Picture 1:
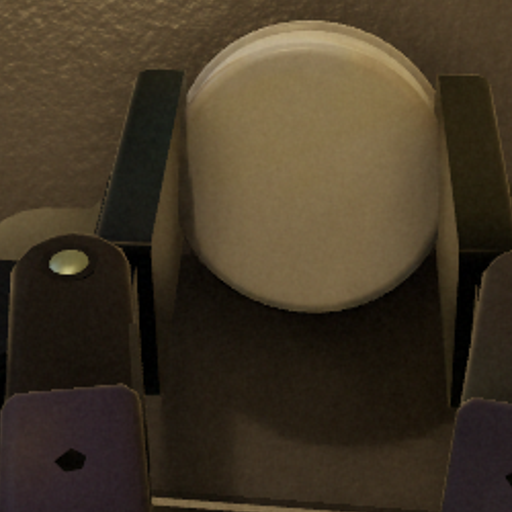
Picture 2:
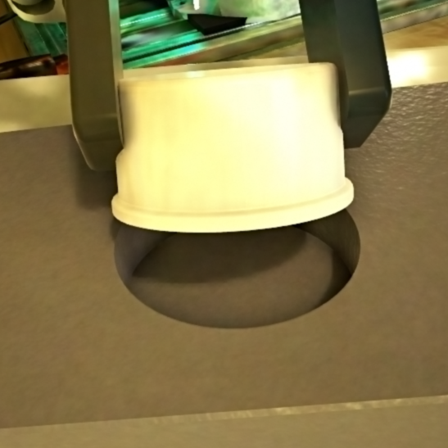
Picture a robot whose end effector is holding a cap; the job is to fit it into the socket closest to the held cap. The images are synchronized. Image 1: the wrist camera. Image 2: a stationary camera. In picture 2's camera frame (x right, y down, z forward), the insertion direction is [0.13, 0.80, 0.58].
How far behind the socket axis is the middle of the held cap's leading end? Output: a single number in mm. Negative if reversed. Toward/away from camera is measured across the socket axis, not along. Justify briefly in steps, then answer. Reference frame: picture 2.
Picture 2: lower end at [230, 201], socket at [233, 239]
Picture 1: lower end at [313, 153], socket at [310, 172]
Let g be the gap along the axis, d the offset away from picture 2's camera, and s the offset to the right in picture 2
s ≈ 0.0 mm
In picture 2 it looks 6.0 mm out along the axis: 0.75 g + 0.66 d = 6.0
In picture 1 it looks 2.6 mm out along the axis: 0.26 g - 0.96 d - 0.02 s = 2.6
Solving: g = 8.4 mm, d = -0.4 mm
Final answer: -0.4

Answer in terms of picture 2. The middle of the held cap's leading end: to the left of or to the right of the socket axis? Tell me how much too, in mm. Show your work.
Lower end at [230, 201], socket at [233, 239]
Gap along the axis ≈ 8.3 mm
Pushed straight in, it lands at [233, 240]
Its miss has a component of 0.3 px to the left
Scale that way ≈ 6.04 px/mm
Offset = 0.3 / 6.04 = 0.0 mm
Final answer: 0.0 mm

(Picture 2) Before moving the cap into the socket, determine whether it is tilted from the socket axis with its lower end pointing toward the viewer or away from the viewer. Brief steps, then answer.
If it were straight, the cap would be seen about 52° from end-on
It's seen about 77° from end-on
Its back end leans 77 - 52 = 25° away from the viewer, so its lower end points toward the viewer
Final answer: Toward
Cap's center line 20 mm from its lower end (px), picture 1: [310, 178]
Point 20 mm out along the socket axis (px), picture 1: [315, 130]
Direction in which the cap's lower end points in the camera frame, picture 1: [0.09, -0.02, 1.00]
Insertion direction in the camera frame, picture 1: [0.03, 0.40, 0.91]
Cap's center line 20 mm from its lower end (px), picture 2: [220, 74]
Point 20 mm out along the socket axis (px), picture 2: [225, 138]
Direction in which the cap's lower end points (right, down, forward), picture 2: [0.09, 0.98, 0.19]
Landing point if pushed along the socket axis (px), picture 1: [311, 169]
